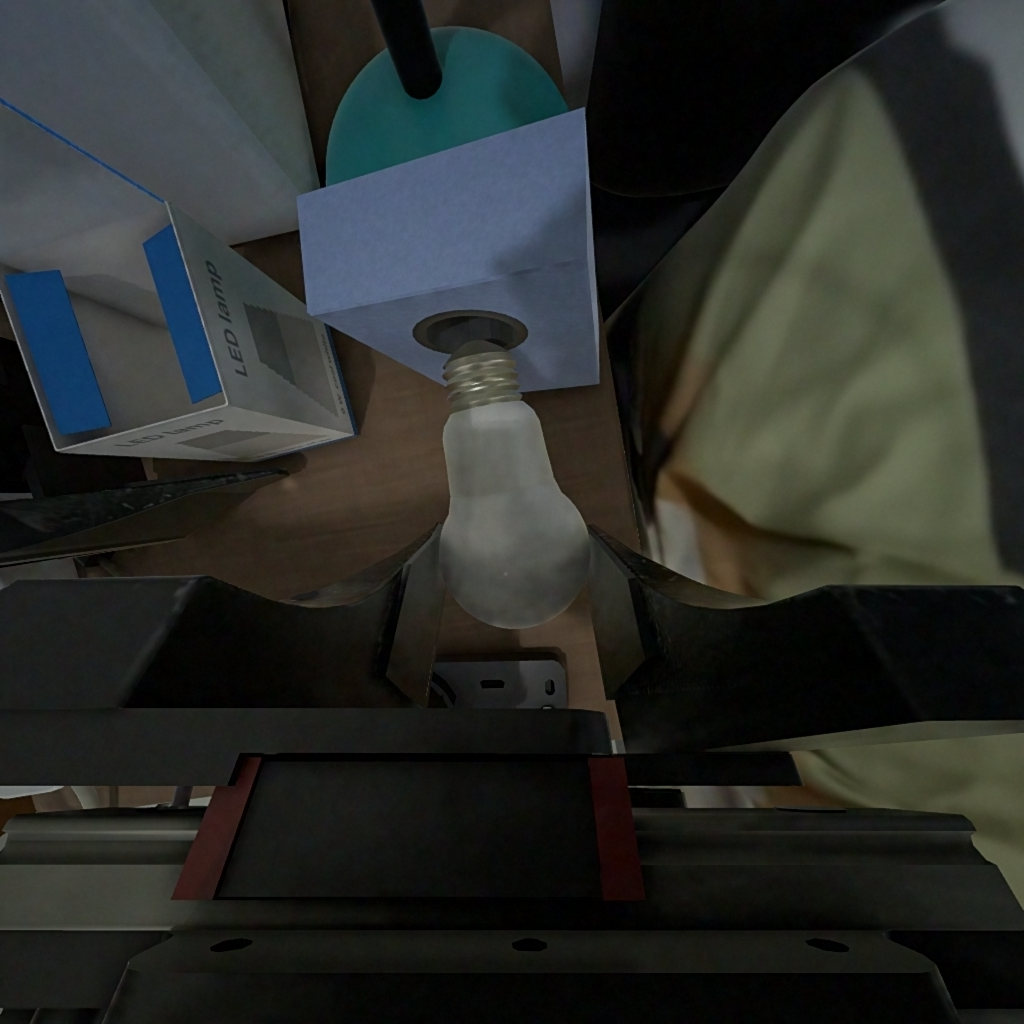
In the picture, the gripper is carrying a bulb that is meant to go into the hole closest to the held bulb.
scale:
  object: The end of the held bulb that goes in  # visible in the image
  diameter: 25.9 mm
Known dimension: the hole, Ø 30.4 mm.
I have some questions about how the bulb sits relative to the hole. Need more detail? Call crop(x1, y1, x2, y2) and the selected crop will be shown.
crop(240, 190, 700, 650)
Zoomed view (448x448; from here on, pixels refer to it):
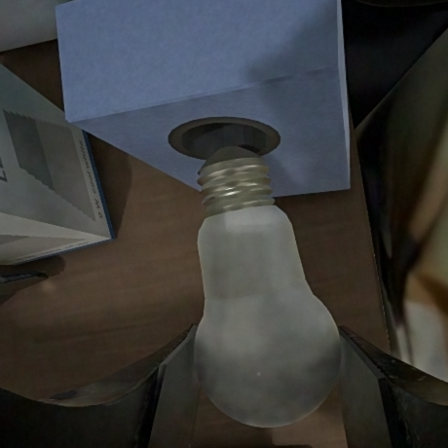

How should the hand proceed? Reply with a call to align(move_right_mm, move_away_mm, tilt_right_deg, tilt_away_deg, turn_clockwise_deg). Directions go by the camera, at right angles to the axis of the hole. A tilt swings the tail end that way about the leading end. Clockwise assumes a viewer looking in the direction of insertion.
align(-0.9, -1.6, -9, -6, 0)

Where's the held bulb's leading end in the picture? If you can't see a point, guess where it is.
(228, 149)

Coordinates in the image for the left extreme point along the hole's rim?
(179, 142)

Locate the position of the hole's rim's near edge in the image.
(224, 122)

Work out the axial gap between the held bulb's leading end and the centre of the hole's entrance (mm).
2

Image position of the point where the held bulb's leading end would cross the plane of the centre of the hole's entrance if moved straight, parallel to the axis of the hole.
(228, 144)
